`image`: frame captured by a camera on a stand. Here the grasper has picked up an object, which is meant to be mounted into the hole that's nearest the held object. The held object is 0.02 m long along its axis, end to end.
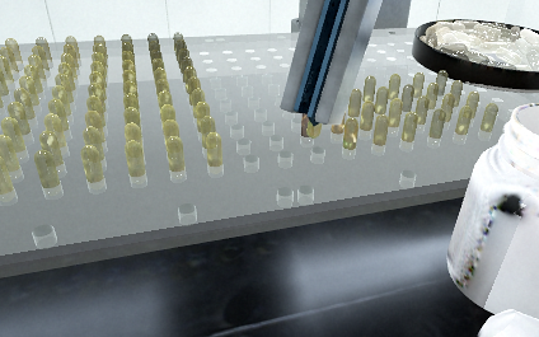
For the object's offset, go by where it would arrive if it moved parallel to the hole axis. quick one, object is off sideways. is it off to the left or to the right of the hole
to the left

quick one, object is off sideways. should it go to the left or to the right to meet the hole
to the right

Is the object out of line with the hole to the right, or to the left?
left
